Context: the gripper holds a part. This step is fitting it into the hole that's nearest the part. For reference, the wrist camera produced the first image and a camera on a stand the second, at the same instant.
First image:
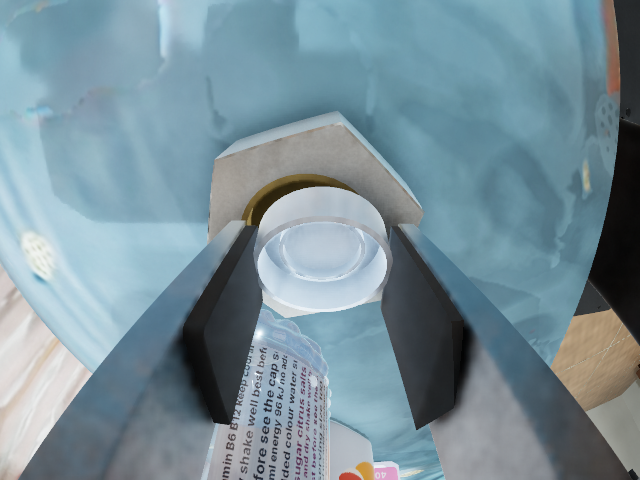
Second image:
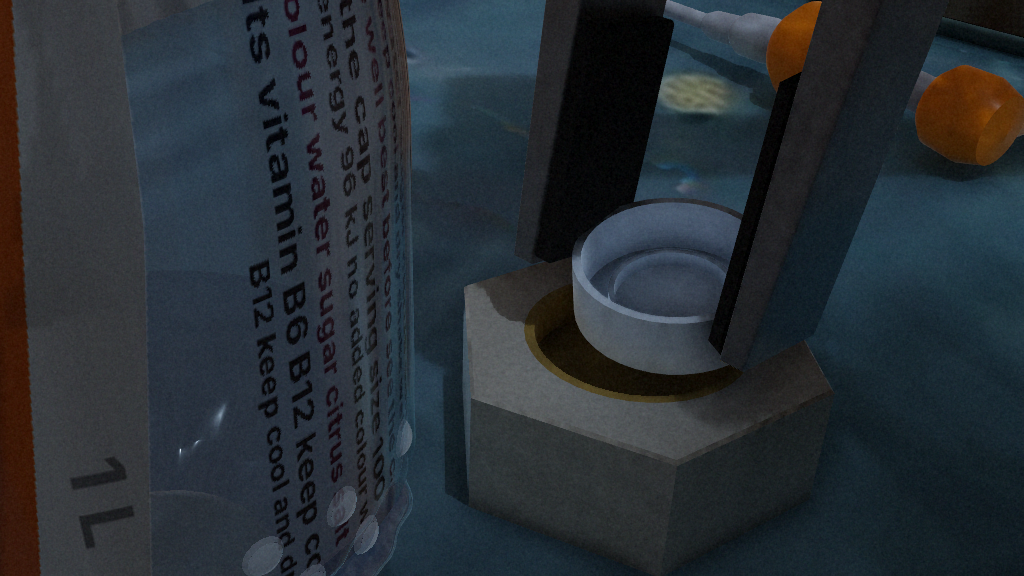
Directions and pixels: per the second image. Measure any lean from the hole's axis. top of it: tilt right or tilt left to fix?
right

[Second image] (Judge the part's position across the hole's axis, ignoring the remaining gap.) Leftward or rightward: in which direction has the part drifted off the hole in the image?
Rightward

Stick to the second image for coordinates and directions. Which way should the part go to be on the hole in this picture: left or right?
left

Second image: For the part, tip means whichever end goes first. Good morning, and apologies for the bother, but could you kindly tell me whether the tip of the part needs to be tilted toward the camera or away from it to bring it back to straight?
Toward
